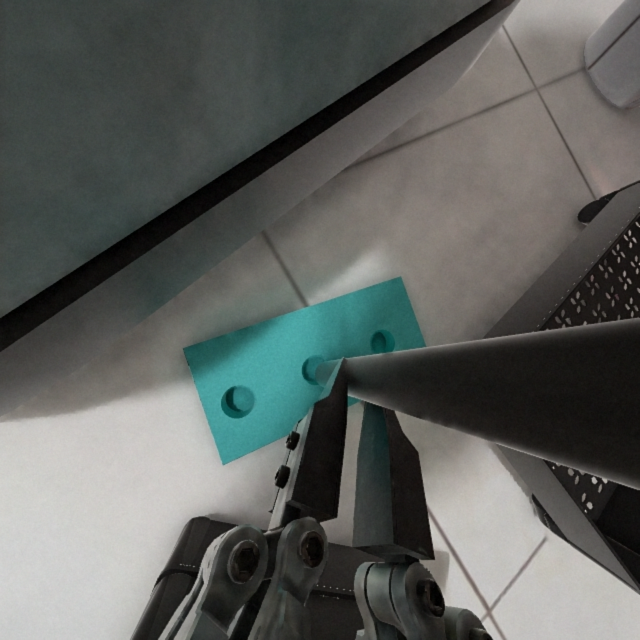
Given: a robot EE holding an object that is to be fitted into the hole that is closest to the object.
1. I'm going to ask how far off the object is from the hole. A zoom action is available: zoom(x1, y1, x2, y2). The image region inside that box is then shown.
zoom(280, 320, 380, 420)
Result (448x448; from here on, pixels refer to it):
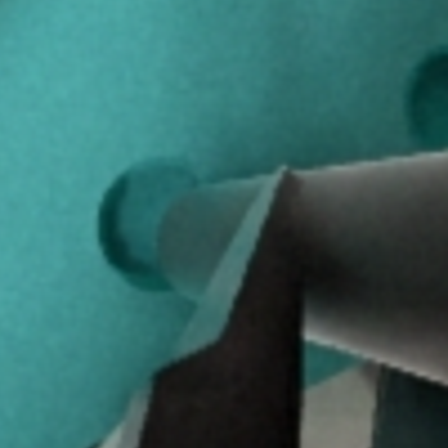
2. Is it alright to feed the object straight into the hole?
Not yet. Swing the object's tail end 7 deg toward the bottom of the picture, pivoting on its leading end. Move the object 6 mm to the left and 2 mm toward the top of the picture. Then guide it straight in.
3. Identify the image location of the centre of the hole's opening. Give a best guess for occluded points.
[163, 223]
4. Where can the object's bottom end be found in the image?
[213, 243]
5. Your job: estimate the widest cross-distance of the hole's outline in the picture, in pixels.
137 px
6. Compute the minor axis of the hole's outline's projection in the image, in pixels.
130 px
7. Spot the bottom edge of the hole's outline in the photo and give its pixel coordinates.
[163, 292]
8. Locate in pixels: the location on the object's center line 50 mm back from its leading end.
[332, 253]
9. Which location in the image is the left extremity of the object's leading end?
[155, 245]
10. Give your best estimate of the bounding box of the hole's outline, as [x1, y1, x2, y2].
[96, 156, 228, 292]
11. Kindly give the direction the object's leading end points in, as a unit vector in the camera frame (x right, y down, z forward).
[-0.23, 0.22, 0.95]
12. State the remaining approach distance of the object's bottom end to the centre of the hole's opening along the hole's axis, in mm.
Hard to tell from nearly end-on: roughly 2 to 20 mm. A side view would settle it.
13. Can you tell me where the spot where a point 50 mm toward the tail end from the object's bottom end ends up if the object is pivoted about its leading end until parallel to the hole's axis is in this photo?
[325, 314]
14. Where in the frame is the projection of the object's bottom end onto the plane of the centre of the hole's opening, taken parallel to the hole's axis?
[200, 235]
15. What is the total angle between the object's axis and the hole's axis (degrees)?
8 deg
